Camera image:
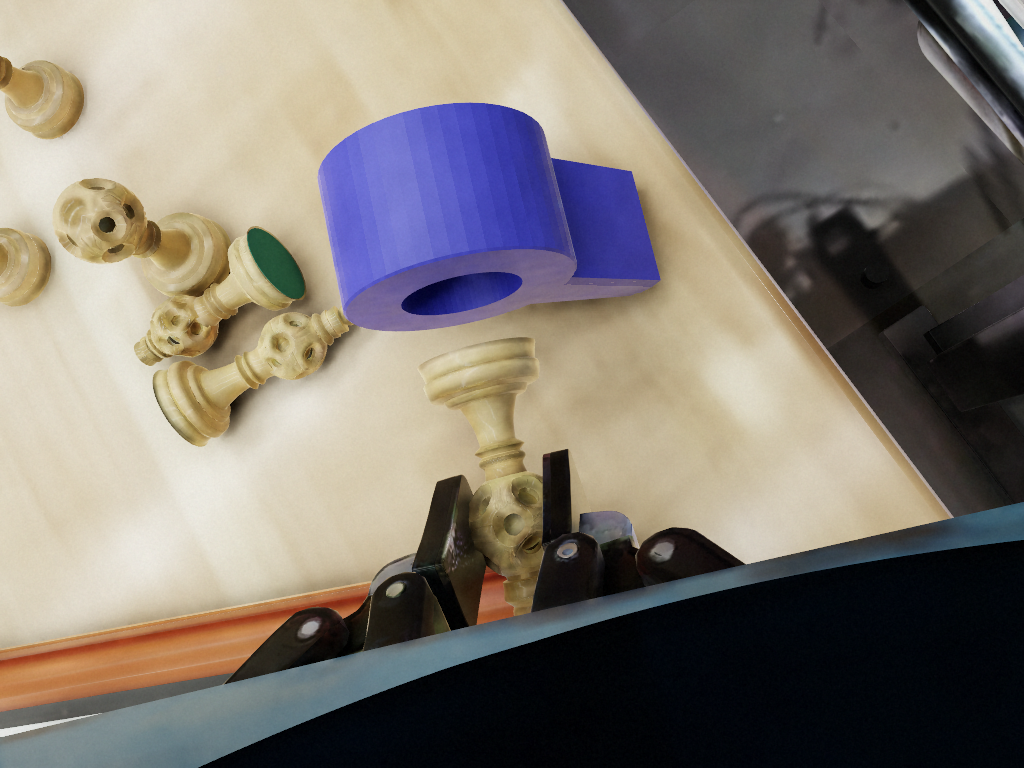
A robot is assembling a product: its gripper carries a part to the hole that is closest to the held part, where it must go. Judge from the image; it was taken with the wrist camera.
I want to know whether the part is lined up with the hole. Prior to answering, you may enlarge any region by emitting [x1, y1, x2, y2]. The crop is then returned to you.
[260, 230, 750, 720]
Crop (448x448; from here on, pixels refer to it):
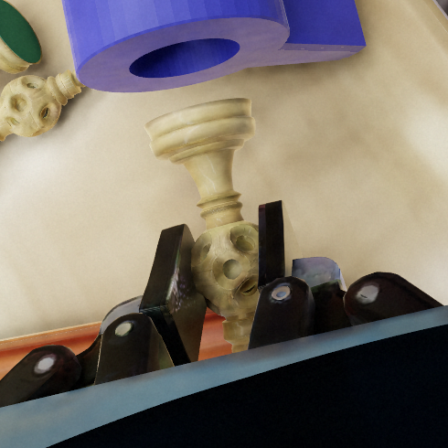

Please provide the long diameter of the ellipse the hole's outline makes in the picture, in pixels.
113 px

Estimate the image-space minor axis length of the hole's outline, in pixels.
32 px

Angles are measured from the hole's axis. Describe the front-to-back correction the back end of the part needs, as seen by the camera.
Leaning toward the camera

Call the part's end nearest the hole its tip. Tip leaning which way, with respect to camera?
Toward the camera.

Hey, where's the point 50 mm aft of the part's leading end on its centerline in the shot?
[241, 289]

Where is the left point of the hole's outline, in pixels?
[129, 71]

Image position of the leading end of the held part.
[198, 114]

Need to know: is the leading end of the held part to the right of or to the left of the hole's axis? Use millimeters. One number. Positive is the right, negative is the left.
0

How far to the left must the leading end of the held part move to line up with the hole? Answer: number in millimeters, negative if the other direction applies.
0

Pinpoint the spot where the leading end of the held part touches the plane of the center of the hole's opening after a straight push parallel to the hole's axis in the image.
[186, 60]

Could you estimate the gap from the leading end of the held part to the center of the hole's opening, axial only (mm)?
16 mm

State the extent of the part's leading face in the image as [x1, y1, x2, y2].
[143, 98, 251, 130]

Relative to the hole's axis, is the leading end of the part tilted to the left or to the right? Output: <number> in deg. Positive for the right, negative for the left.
-1

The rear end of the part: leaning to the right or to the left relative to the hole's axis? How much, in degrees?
Right, 1°

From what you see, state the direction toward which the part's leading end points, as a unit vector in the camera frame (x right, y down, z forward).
[-0.24, -0.96, 0.13]
